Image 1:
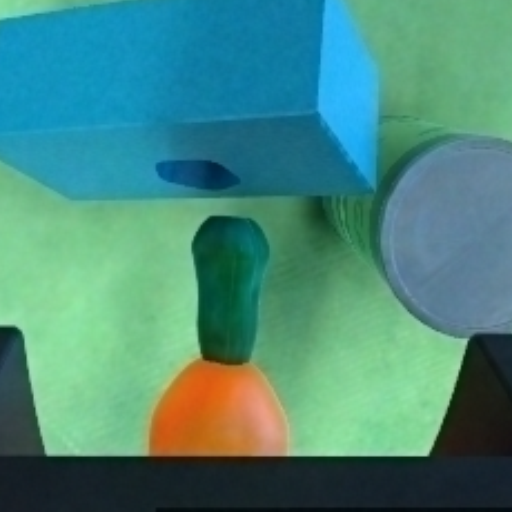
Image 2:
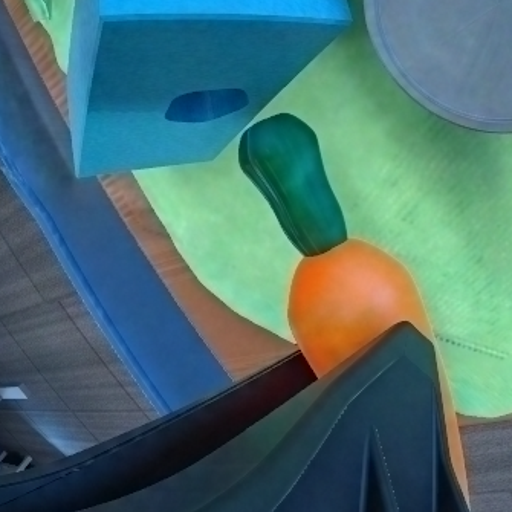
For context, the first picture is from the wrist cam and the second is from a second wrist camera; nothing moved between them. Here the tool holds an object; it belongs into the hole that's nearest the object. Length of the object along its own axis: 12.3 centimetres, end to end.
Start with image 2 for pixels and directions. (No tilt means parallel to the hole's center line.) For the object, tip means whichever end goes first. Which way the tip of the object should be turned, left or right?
It should be turned to the right.
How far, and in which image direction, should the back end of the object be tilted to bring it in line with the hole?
13.2° to the left
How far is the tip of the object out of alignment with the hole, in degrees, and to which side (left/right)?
13.2 degrees, left
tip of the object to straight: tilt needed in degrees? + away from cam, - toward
+9.0°
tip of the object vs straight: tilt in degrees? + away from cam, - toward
-9.0°
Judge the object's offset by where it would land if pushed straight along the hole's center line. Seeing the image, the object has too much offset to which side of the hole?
The right
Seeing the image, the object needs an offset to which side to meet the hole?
The left
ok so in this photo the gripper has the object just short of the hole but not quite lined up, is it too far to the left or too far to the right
too far to the right
